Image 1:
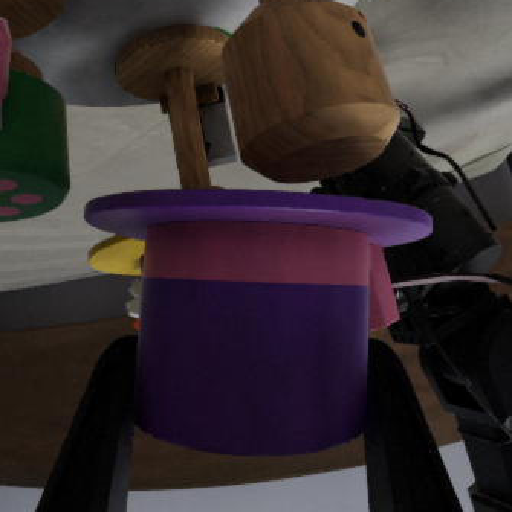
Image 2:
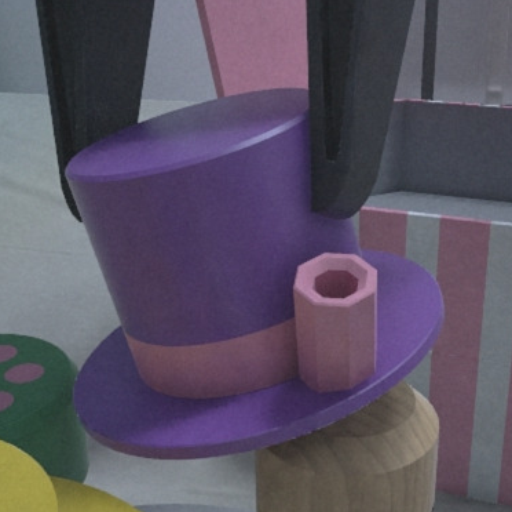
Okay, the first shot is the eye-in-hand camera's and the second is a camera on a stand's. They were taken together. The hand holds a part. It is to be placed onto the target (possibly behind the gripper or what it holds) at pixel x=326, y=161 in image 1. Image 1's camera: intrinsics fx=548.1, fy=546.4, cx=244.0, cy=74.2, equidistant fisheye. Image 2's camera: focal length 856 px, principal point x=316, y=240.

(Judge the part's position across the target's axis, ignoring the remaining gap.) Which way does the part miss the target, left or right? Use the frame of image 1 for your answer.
left
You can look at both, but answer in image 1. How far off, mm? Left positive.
18.3 mm
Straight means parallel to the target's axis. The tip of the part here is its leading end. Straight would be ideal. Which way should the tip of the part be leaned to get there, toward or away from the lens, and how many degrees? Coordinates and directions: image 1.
Away from the lens, 3°
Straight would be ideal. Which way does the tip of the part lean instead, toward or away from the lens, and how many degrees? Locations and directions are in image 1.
Toward the lens, 3°
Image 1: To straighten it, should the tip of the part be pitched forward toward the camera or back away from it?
The tip should be pitched back away from the camera.
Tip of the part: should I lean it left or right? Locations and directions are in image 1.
Left.
